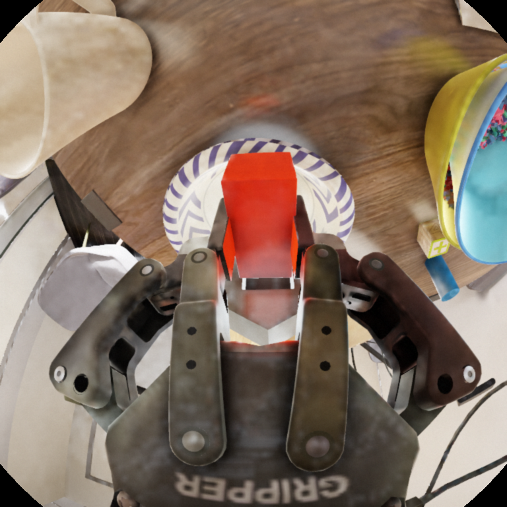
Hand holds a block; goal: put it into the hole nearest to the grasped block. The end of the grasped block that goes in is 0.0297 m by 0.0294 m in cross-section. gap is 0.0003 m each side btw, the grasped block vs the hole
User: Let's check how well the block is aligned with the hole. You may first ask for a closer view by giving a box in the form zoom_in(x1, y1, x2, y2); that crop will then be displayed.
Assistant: zoom_in(180, 140, 380, 340)
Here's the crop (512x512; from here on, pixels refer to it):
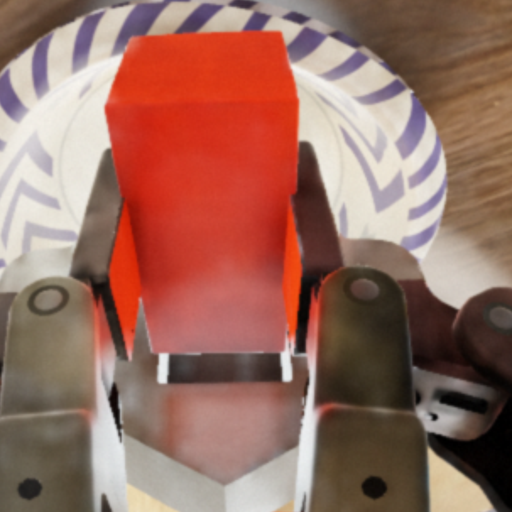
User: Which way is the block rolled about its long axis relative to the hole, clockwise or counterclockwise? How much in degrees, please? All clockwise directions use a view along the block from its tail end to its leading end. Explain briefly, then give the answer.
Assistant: Across its leading end, its midline runs from (155, 306) to (282, 304)
Matched to the hole, that would run from (155, 307) to (282, 303)
So it's rolled about 2° clockwise
Answer: Clockwise, 2 degrees
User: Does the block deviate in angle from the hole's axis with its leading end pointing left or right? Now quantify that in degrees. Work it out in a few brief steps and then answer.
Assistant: Leading end at (218, 305)
50 mm back along its center line: (206, 112)
If it were straight, that would be at (209, 115)
The difference has a component of 3.1 px left
At about 5.69 px/mm, that's 3.1 / 5.69 = 0.5 mm
Its tail end leans asin(0.5 / 50) = 1° that way, so its leading end points right
Answer: Right, 1 degree
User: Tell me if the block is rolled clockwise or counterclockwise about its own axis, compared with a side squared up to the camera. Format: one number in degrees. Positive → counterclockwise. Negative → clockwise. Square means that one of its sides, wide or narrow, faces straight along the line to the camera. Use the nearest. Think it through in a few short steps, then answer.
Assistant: Across its leading end, its midline runs from (155, 306) to (282, 304)
Square to the camera, that would run from (155, 309) to (282, 301)
So it's rolled about 4° clockwise
Answer: -4
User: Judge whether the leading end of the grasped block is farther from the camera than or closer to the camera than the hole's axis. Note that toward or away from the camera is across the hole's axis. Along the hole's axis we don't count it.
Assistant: Farther
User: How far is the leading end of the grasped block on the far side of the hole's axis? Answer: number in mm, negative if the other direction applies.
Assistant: 2.6
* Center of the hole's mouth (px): (223, 330)
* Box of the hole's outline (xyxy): [155, 282, 292, 383]
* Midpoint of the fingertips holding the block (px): (209, 183)
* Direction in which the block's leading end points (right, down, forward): [0.08, 0.70, 0.71]
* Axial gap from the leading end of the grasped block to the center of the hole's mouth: 6.0 mm
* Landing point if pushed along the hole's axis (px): (219, 321)
